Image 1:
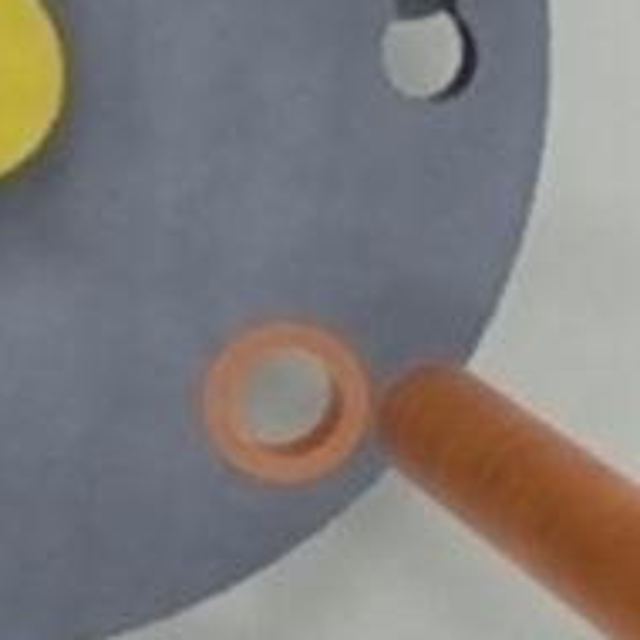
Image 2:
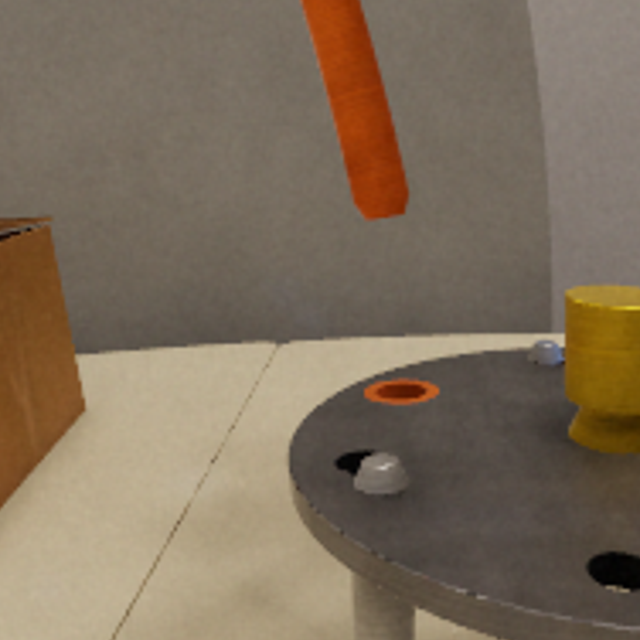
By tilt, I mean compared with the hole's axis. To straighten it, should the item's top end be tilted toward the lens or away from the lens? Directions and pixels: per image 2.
Toward the lens, 2 degrees.
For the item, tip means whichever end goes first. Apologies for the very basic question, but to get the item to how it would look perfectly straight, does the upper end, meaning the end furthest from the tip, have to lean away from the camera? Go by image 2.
No
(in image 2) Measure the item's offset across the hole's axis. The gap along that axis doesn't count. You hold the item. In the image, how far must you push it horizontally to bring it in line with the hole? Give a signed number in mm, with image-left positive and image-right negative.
-0.6 mm
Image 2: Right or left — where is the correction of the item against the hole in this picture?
Right
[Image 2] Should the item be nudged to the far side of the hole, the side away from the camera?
Yes
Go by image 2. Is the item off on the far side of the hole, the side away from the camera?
No
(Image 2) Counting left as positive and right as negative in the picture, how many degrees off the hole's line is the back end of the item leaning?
6°
